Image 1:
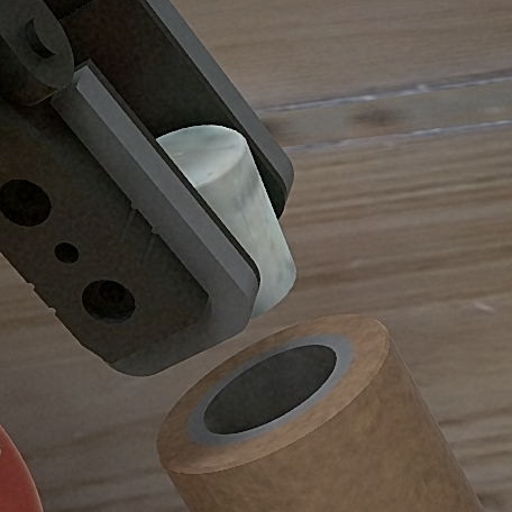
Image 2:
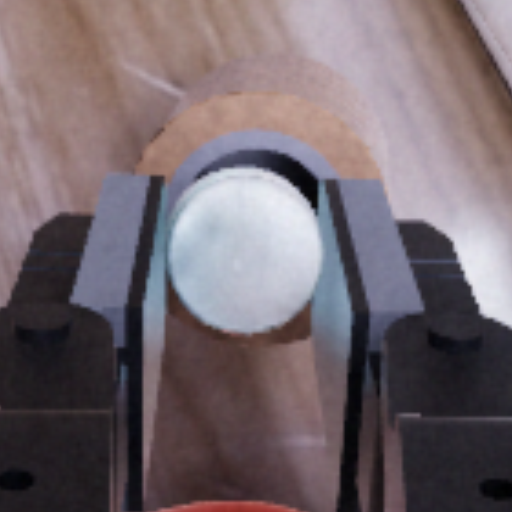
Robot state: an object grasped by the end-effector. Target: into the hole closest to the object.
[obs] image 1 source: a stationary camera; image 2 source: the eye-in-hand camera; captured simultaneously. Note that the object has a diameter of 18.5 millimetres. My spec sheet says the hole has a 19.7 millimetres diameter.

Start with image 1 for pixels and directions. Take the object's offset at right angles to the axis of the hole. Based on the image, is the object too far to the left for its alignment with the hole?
No

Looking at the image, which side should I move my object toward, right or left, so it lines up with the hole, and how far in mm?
Left, 1.6 mm

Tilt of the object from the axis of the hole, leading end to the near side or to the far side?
Far side

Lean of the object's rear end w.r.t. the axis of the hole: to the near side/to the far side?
Near side
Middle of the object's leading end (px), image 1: (226, 288)
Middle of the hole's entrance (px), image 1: (269, 388)
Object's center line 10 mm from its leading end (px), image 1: (205, 223)
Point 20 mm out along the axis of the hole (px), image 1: (198, 263)
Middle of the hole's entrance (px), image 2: (256, 223)
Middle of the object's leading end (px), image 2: (242, 245)
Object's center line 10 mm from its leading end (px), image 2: (243, 251)
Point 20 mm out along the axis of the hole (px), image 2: (241, 271)
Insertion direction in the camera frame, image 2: [0.15, -0.17, 0.97]
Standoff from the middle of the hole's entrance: 15.3 mm
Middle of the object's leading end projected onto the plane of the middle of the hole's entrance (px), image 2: (253, 211)
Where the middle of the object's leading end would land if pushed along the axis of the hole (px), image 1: (280, 383)

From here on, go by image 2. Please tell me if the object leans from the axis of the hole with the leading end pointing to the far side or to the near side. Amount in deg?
15° to the far side

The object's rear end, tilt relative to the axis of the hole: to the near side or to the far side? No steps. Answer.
Near side
